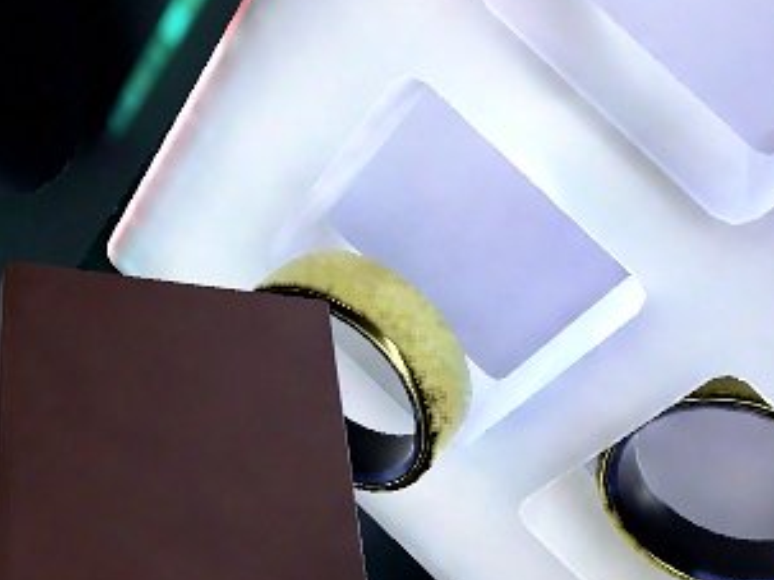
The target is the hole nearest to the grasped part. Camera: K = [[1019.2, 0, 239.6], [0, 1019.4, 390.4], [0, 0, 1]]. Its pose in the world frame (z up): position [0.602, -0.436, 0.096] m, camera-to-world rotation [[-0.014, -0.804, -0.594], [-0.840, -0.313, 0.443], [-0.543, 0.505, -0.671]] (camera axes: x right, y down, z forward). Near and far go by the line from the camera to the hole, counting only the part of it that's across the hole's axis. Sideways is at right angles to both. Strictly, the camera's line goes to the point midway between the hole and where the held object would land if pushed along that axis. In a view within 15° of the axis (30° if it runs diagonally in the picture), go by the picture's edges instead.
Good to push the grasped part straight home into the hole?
Not yet. Swing the grasped part's back end 9° closer to the camera, pivoting on its leading end. Shift the grasped part 9.2 mm closer to the camera. Then push it straight in.
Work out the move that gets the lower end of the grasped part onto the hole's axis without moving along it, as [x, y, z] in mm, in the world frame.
[7.9, -4.7, 0.0]
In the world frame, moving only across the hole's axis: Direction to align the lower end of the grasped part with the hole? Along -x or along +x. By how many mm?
+x, 7.9 mm
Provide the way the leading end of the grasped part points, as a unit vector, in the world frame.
[0.12, -0.09, -0.99]
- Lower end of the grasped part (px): (365, 352)
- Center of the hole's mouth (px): (432, 279)
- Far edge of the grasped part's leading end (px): (315, 404)
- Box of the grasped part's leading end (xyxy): [268, 245, 475, 450]
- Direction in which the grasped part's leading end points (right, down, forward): [0.61, -0.57, 0.55]
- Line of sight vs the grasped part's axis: 50°
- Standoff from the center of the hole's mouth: 3.3 mm
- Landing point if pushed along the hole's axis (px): (380, 336)
